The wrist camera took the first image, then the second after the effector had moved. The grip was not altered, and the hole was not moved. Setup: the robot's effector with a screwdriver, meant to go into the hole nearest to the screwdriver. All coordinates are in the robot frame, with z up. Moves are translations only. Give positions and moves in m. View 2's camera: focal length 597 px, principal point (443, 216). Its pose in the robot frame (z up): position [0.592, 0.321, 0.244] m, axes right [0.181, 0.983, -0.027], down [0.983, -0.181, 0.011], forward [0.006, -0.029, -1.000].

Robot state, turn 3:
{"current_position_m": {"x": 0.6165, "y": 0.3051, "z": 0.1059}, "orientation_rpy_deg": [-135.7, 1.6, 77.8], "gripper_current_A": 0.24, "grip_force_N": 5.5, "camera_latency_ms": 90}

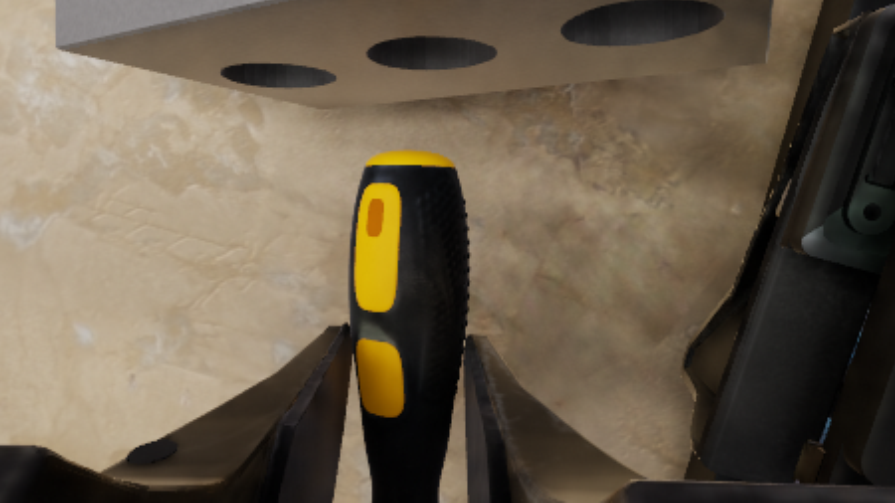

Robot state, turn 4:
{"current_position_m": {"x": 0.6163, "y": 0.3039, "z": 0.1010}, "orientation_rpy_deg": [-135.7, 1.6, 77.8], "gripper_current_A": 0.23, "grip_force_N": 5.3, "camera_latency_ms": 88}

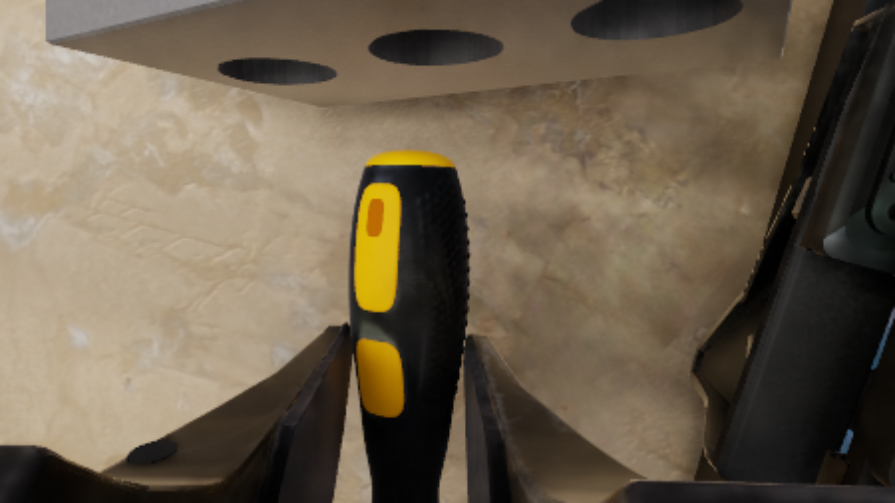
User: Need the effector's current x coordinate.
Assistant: 0.6163
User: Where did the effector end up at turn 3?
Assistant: {"x": 0.6165, "y": 0.3051, "z": 0.1059}
